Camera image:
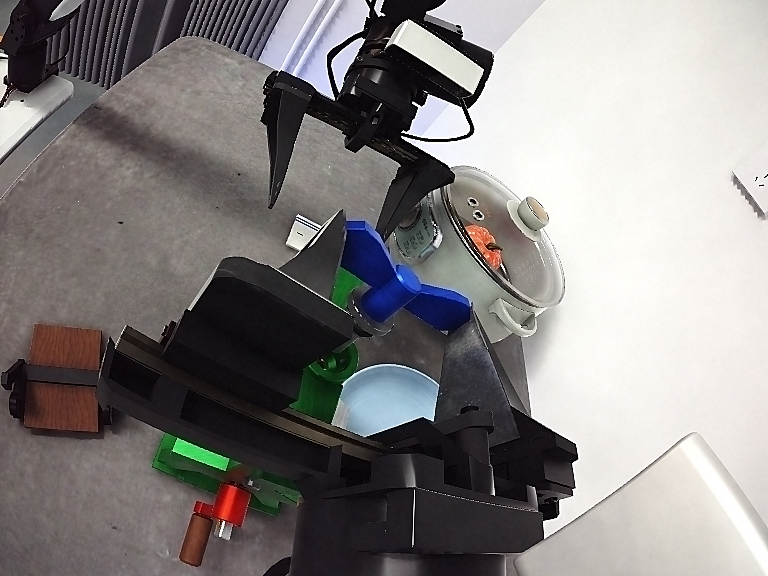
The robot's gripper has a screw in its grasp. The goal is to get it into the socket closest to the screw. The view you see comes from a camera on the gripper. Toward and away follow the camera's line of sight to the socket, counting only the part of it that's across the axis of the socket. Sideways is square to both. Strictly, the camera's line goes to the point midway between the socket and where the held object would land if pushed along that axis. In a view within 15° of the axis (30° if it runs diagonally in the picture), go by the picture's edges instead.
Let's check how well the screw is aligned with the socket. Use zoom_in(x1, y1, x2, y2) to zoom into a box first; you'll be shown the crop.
zoom_in(280, 260, 410, 390)
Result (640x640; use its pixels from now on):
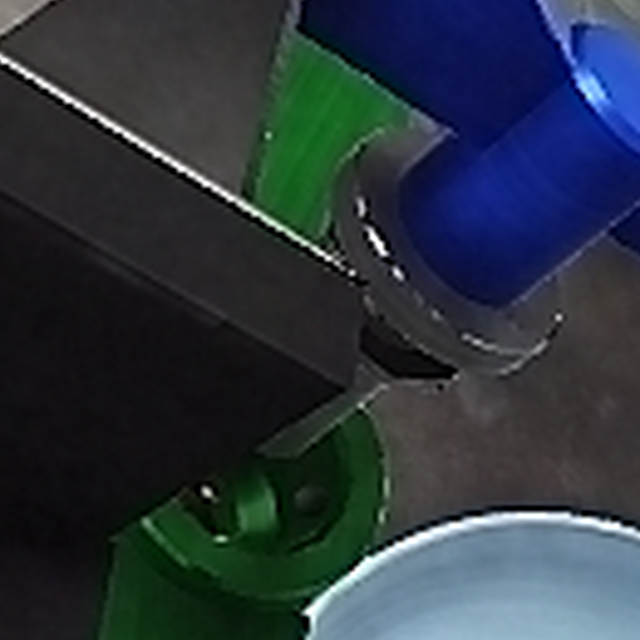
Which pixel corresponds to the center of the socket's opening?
(254, 451)
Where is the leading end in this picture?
(252, 411)
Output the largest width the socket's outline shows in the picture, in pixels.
206
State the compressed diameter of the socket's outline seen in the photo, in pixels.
167
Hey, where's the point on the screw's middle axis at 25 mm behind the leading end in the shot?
(422, 269)
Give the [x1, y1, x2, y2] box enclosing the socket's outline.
[160, 358, 345, 548]
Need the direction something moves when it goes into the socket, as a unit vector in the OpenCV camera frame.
[-0.54, 0.50, 0.68]
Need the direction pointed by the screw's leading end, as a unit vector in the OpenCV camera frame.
[-0.67, 0.58, 0.46]
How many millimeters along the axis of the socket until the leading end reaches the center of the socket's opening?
4.1 mm
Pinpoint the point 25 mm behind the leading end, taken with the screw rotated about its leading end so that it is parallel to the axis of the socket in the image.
(380, 298)
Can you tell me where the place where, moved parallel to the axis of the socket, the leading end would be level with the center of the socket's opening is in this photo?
(233, 427)
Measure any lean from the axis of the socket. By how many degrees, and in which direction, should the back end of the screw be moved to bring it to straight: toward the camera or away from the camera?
16°, toward the camera
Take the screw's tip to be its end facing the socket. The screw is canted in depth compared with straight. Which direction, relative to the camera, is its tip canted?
Toward the camera
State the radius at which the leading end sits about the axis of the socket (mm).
3.2
